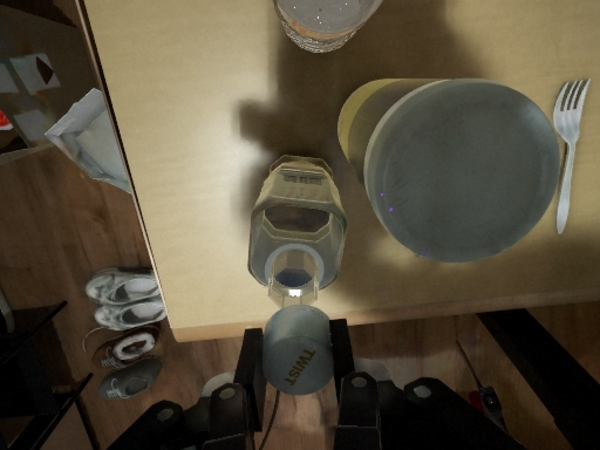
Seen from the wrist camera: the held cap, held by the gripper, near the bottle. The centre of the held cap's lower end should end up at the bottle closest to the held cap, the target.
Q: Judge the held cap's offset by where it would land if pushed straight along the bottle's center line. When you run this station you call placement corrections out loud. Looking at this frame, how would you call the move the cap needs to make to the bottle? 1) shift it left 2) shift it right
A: 1

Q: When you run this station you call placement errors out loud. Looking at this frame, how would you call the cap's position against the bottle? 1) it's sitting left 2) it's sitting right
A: 2

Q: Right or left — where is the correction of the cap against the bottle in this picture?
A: Left

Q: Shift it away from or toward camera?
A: Toward

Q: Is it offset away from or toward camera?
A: Away
